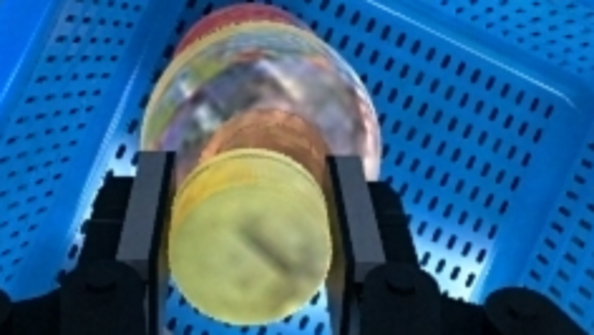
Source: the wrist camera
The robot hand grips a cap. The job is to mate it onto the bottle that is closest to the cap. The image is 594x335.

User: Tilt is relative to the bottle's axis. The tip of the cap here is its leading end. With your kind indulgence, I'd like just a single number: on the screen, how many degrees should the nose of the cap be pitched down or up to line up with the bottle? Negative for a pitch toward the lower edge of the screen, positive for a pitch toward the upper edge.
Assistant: -14°
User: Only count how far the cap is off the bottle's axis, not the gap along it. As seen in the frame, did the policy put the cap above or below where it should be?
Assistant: Below
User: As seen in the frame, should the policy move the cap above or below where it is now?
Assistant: Above
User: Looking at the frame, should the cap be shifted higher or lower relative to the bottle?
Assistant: Higher
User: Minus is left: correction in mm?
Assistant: 4 mm
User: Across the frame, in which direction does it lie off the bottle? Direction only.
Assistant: left
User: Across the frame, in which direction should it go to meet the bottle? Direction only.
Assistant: right
